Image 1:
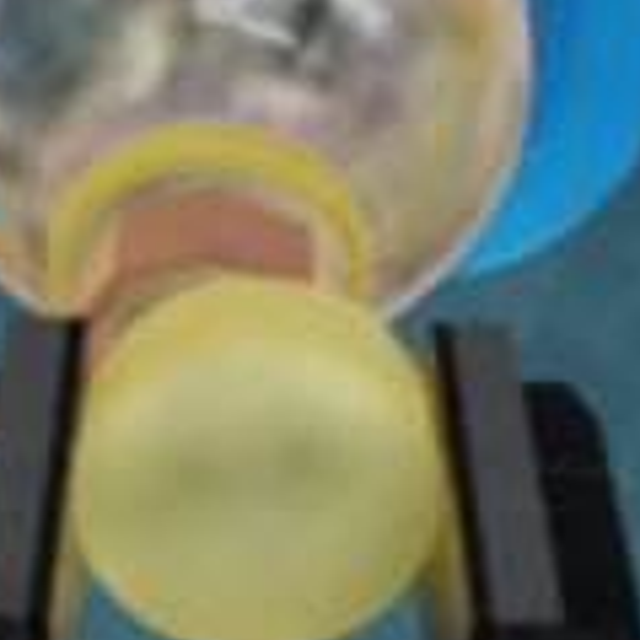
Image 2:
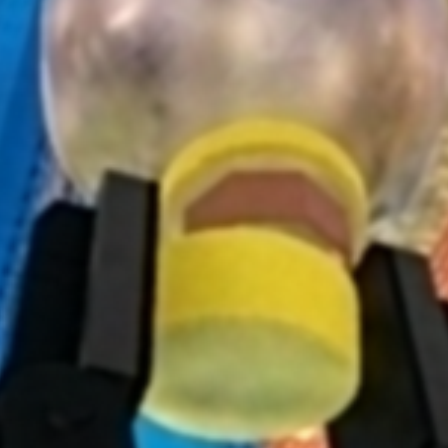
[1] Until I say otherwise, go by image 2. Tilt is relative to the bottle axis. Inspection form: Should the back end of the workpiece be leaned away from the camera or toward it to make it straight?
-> The back end should be leaned 13° toward the camera.
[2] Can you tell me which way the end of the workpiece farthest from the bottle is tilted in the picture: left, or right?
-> Left
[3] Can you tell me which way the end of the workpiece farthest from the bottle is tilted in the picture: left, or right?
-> Left
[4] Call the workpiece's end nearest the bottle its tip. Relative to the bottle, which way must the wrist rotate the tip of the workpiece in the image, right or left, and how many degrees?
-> Left, 5 degrees
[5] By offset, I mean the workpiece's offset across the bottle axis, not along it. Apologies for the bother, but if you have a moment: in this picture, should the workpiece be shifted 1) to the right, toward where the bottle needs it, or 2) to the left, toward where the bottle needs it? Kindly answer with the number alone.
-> 1
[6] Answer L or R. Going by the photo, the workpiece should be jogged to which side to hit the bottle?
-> R
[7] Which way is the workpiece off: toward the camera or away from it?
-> Toward the camera, 3.7 mm.
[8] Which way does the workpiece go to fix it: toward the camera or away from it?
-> Away from the camera, 3.7 mm.
